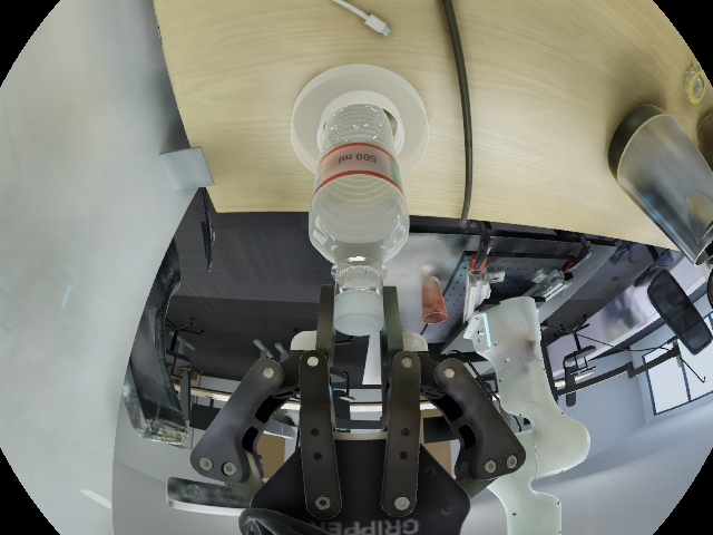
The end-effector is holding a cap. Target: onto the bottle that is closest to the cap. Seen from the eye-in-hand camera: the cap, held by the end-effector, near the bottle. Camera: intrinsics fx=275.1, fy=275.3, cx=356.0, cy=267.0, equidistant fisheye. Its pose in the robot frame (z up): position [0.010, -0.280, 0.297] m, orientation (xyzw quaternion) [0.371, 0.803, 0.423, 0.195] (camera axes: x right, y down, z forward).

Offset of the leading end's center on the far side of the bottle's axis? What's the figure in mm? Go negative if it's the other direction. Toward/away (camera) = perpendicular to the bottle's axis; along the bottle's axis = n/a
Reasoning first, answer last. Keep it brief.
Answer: Leading end at [358, 304], bottle at [359, 291]
Gap along the axis ≈ 6.1 mm
Pushed straight on, it lands at [358, 294]
Its miss has a component of 3.2 px away from the camera
Scale that way ≈ 0.92 px/mm
Offset = 3.2 / 0.92 = 3.5 mm
So: 3.5

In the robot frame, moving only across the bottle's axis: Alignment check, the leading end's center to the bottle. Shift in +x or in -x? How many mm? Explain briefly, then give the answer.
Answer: Move right ≈ 0.3 mm, along [-0.66, 0.75, 0.00]
Move away from the camera ≈ -3.5 mm, along [0.75, 0.66, 0.00]
x: 0.3 × -0.66 + -3.5 × 0.75 = -2.8 mm
So: -x, 2.8 mm

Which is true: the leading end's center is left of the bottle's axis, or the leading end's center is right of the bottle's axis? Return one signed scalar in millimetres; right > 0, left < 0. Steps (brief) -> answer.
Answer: Leading end at [358, 304], bottle at [359, 291]
Gap along the axis ≈ 6.1 mm
Pushed straight on, it lands at [358, 294]
Its miss has a component of 0.5 px left
Scale that way ≈ 1.89 px/mm
Offset = 0.5 / 1.89 = 0.3 mm
So: -0.3

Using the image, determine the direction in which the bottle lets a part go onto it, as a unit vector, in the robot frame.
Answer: [0.00, 0.00, -1.00]

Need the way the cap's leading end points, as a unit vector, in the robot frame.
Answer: [0.08, 0.07, -0.99]

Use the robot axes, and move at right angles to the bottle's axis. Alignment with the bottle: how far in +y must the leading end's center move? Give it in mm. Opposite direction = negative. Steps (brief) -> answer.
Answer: Move right ≈ 0.3 mm, along [-0.66, 0.75, 0.00]
Move away from the camera ≈ -3.5 mm, along [0.75, 0.66, 0.00]
y: 0.3 × 0.75 + -3.5 × 0.66 = -2.1 mm
So: -2.1

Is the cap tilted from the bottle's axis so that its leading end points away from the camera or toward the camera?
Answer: Away

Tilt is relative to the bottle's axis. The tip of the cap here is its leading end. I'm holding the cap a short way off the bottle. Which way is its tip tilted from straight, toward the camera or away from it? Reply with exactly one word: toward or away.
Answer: away
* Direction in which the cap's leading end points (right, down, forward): [0.00, -0.76, 0.65]
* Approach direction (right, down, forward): [0.00, -0.82, 0.57]
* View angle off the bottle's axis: 60°
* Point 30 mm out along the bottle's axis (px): [359, 346]
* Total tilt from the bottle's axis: 6°
